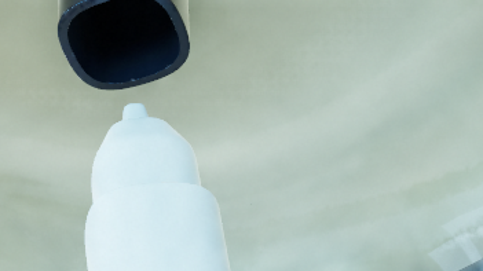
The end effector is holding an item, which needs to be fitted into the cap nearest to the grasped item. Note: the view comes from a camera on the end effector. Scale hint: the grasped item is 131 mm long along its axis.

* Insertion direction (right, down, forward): [0.05, -0.81, 0.59]
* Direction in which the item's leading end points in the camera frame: [-0.03, -0.78, 0.62]
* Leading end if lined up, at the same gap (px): (124, 65)
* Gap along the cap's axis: 5.3 mm
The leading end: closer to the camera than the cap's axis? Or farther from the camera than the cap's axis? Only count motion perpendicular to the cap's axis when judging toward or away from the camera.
Farther
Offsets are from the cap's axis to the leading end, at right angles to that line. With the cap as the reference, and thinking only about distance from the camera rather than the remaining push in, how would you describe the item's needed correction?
Closer to the camera
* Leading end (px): (133, 108)
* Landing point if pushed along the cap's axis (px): (133, 83)
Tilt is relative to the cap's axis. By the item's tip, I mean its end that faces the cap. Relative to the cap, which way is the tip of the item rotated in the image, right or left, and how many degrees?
Left, 5 degrees
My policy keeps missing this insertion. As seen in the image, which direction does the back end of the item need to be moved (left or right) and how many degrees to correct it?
Left, 5 degrees
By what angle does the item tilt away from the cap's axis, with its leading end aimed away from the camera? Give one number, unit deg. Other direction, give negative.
2
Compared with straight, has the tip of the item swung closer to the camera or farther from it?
farther
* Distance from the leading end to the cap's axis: 8.3 mm
